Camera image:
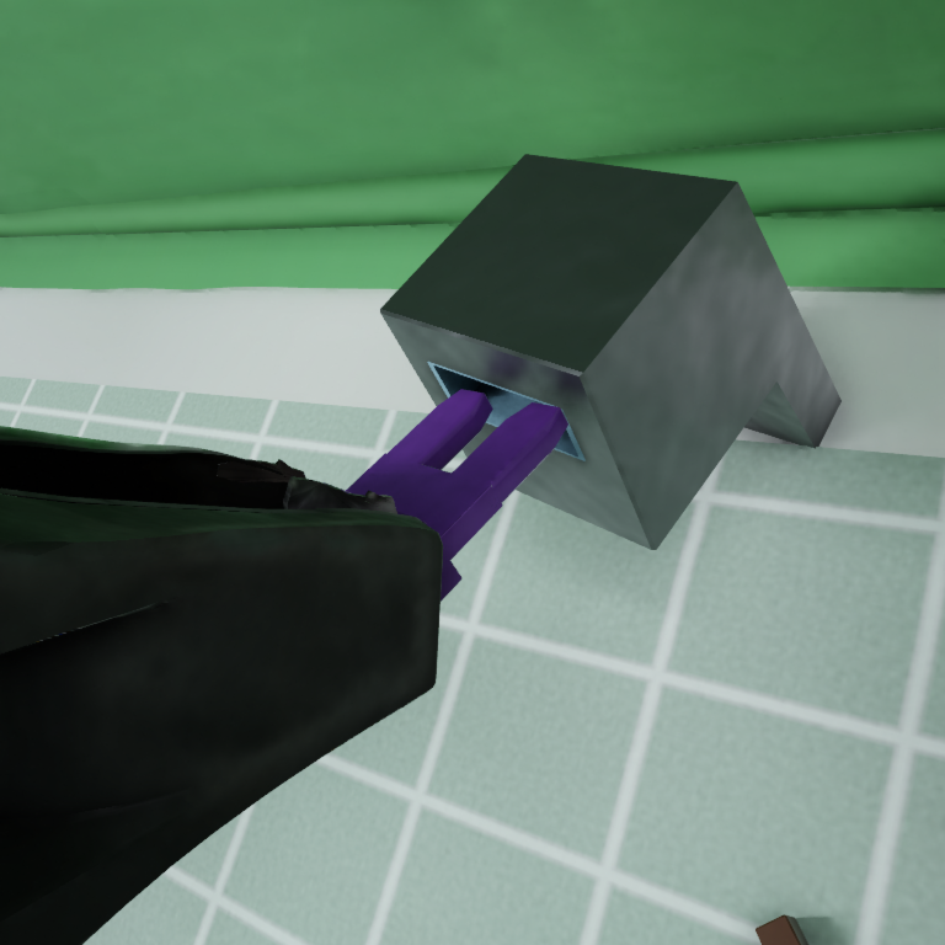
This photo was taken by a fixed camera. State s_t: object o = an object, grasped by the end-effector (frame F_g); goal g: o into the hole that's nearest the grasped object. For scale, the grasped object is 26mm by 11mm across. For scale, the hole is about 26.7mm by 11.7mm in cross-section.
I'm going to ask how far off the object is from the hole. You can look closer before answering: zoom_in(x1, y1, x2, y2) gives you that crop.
zoom_in(380, 200, 790, 610)
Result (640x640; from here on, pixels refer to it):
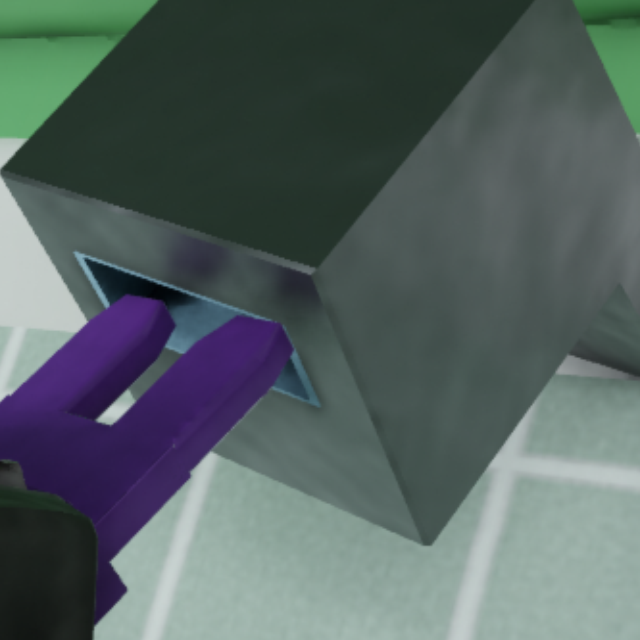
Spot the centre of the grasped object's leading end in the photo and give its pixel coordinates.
(209, 318)
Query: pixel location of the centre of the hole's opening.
(193, 326)
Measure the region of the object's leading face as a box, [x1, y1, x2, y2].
[125, 288, 304, 351]
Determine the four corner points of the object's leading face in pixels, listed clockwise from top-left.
(125, 288), (287, 317), (304, 351), (142, 318)
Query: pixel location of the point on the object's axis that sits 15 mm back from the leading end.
(105, 421)
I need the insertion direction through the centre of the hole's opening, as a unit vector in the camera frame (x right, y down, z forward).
[0.60, -0.73, 0.31]
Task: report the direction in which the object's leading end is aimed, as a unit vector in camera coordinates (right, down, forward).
[0.66, -0.66, 0.36]
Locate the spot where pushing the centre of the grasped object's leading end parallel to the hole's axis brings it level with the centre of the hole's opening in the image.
(223, 301)
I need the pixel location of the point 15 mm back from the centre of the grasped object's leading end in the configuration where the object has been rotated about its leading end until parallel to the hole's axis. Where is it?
(113, 433)
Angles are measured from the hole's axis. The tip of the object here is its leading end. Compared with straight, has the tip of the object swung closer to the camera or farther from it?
farther
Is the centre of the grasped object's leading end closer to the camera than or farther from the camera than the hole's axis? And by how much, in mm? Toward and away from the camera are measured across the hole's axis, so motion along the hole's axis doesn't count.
9.7 mm closer
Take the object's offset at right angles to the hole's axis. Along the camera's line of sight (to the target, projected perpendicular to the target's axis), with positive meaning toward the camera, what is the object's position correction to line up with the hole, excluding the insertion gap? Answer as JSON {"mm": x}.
{"mm": -9.7}
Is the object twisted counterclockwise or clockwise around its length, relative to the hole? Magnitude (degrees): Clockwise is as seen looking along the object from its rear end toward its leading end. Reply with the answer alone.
12 degrees counterclockwise
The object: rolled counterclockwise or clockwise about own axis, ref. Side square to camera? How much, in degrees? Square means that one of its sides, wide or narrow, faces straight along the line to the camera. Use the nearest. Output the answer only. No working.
33 degrees clockwise
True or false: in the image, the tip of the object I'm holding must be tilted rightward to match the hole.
False
